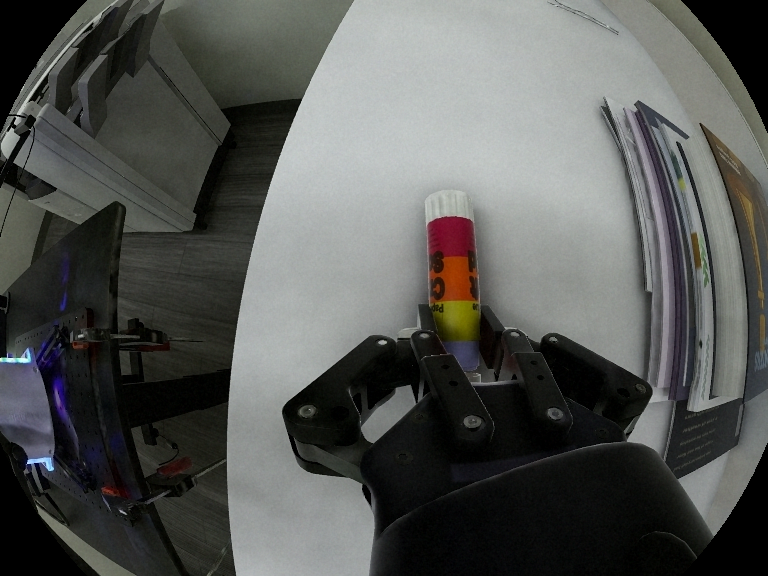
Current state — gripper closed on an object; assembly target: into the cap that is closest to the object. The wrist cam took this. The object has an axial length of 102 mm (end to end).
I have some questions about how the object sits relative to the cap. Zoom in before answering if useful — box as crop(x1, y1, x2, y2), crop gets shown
crop(300, 170, 540, 410)
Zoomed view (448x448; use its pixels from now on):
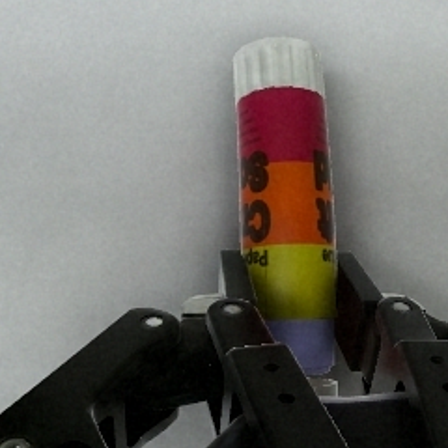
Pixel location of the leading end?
(290, 372)
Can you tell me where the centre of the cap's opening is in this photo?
(290, 382)
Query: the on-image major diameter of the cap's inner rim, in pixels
89 px
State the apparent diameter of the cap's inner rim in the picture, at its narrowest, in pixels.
10 px
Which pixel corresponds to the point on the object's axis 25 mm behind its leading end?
(289, 289)
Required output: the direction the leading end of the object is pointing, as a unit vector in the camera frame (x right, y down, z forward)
[-0.01, 0.98, -0.19]
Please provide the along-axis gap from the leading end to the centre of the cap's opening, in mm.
3.3 mm
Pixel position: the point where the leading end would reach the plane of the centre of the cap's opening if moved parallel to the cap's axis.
(289, 383)
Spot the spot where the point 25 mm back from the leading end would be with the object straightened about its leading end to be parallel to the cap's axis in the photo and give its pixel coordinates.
(289, 289)
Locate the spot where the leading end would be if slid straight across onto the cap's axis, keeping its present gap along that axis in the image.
(290, 372)
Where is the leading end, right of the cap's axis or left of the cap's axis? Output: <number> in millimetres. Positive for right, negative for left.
-0.1
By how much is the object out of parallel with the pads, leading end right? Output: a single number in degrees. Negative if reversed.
+0.7
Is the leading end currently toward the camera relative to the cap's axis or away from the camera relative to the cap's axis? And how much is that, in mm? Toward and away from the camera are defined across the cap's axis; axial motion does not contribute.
Hard to tell from this view: somewhere between 19.0 mm toward and 2.0 mm away. I'd look again from closer, or from another side.
